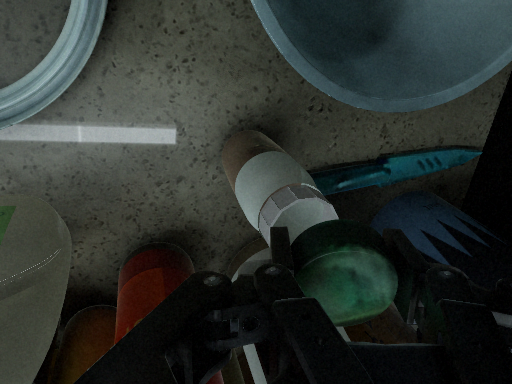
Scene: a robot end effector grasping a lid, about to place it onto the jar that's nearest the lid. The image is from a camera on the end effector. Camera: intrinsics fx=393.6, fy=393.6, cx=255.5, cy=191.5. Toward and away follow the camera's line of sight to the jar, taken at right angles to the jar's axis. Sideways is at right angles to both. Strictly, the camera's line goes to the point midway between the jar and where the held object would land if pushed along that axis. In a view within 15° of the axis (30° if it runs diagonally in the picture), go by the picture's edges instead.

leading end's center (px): [336, 260]
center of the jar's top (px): [303, 231]
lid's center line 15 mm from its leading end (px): [342, 286]
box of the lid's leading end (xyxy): [286, 218, 387, 296]
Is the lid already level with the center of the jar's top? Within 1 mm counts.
no
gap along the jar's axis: 27.6 mm
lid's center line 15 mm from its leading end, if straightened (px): [354, 282]
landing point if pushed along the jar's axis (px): [309, 226]
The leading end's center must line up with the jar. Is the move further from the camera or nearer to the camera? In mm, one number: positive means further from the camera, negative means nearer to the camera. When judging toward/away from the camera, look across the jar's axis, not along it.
0.5
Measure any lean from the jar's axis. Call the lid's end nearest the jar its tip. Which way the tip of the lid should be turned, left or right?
It should be turned to the left.
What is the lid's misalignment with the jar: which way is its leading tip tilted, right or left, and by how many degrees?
Right, 17 degrees
